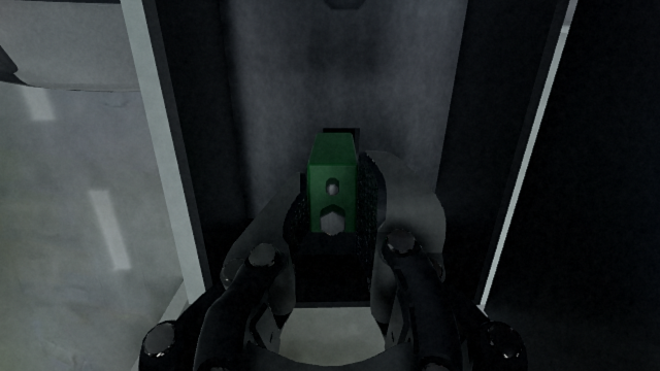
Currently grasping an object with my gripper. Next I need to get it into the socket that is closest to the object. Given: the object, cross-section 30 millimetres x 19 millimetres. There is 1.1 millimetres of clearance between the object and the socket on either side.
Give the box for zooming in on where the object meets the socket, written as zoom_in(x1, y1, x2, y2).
zoom_in(230, 80, 390, 240)
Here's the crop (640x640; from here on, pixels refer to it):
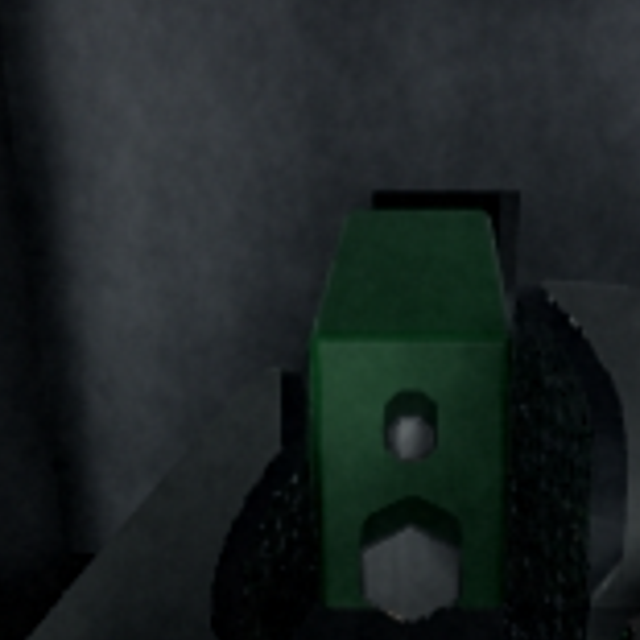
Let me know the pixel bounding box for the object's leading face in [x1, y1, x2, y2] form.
[343, 207, 490, 419]
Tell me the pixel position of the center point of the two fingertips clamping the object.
(410, 385)
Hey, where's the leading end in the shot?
(417, 317)
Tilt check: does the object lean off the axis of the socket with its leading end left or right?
right
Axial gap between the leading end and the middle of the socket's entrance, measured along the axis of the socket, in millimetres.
15 mm
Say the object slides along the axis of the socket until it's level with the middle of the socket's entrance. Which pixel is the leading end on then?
(413, 282)
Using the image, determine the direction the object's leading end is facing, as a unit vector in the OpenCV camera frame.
[0.02, -0.40, 0.92]
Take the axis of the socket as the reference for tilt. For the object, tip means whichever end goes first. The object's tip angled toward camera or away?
away
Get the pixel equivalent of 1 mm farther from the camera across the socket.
6.4
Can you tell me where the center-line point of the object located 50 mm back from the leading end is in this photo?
(411, 481)
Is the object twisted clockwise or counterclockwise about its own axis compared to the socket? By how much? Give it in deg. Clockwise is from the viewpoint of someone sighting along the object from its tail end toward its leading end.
counterclockwise, 1°
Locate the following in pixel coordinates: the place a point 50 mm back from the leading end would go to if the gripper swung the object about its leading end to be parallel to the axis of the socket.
(439, 493)
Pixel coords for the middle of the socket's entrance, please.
(443, 298)
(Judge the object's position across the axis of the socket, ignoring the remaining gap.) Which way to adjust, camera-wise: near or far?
Far.
